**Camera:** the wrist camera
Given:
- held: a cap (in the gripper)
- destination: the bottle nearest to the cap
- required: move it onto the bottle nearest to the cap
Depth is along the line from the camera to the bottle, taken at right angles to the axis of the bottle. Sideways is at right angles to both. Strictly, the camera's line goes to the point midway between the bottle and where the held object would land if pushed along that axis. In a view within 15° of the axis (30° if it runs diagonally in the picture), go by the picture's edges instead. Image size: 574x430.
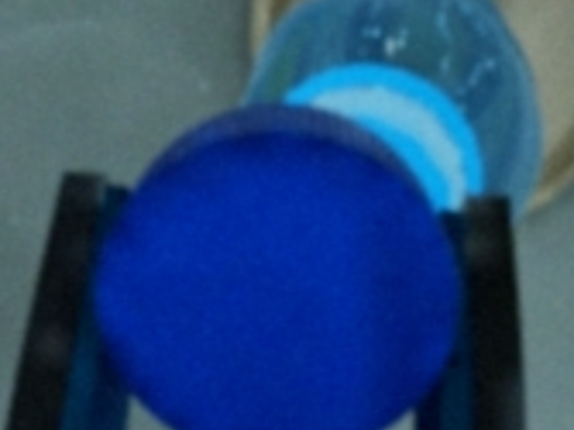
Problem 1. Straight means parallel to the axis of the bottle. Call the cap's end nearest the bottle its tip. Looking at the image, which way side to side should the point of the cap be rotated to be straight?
Right
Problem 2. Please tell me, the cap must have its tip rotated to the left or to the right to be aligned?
To the right.
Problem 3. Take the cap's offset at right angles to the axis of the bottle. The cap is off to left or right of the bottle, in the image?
Left
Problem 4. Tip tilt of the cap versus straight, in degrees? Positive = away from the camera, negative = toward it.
+7°
